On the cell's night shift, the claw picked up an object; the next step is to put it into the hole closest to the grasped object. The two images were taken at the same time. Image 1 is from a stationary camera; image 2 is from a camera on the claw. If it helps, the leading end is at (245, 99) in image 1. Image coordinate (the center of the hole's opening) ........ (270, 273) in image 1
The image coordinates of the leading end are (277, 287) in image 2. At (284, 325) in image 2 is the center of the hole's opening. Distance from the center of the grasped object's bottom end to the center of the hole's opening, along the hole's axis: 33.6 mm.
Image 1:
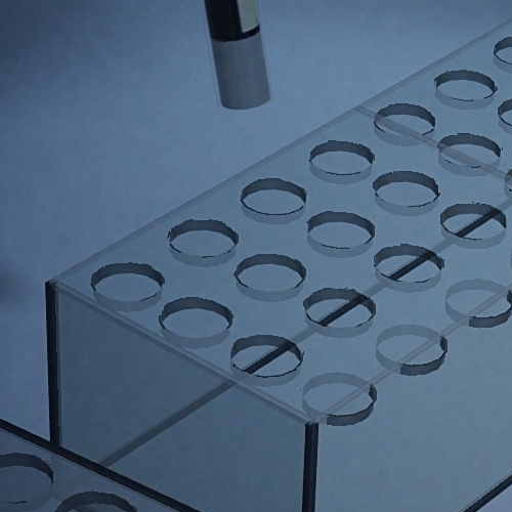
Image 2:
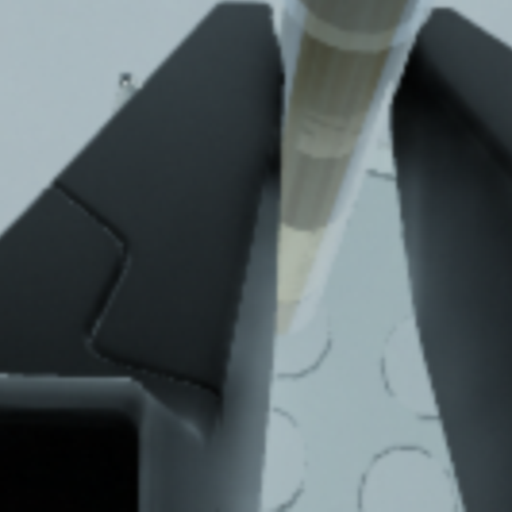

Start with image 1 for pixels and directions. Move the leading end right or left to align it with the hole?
Right
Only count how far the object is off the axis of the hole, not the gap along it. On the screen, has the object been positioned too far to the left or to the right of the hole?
It has been positioned too far to the left.
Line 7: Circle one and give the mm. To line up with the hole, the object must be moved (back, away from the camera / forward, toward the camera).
Forward, toward the camera, 1.2 mm
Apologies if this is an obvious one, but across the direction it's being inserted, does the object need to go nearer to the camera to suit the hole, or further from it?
nearer
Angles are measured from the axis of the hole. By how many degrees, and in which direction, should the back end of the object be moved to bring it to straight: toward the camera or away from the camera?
9°, toward the camera
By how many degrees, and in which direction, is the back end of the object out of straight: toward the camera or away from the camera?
9°, away from the camera
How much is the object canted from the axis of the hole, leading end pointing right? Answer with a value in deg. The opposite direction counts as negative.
9
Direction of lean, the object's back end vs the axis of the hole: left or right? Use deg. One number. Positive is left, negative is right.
9
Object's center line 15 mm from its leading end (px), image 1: (231, 13)
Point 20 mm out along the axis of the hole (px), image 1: (271, 174)
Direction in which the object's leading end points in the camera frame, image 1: [0.10, 0.87, 0.48]
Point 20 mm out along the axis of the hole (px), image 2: (286, 330)
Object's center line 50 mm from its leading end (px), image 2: (312, 148)
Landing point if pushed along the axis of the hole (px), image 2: (276, 286)
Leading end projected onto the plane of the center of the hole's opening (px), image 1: (244, 268)
